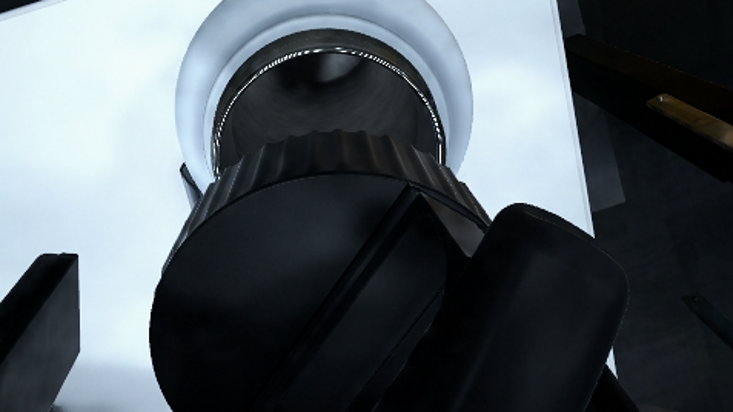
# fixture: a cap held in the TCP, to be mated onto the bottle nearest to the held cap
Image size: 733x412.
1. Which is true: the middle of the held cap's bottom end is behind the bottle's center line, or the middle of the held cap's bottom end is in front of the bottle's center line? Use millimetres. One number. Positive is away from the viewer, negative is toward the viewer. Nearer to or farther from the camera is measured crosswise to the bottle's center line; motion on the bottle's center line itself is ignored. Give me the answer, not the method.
16.3
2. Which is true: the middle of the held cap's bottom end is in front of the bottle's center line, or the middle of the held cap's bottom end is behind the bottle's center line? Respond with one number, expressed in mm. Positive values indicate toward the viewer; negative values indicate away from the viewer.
-16.3
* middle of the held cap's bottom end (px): (336, 278)
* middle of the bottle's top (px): (328, 161)
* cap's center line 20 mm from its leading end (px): (340, 338)
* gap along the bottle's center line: 26.8 mm
